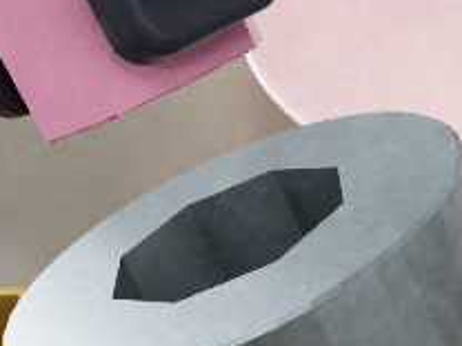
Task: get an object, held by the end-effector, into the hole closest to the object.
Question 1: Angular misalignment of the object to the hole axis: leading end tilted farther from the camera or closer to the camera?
Closer
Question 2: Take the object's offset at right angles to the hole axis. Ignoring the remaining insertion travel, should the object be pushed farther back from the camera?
No.
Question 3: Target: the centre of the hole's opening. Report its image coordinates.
(227, 231)
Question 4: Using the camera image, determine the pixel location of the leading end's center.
(158, 90)
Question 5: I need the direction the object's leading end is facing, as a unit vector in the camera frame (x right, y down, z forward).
[0.40, 0.86, 0.32]
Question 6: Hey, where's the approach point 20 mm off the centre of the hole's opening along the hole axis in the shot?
(156, 91)
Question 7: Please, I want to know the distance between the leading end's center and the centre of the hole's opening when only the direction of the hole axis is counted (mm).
19.3 mm
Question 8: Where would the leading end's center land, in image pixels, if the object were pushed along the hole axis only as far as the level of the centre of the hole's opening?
(225, 222)
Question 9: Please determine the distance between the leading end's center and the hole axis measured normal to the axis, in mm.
3.2 mm
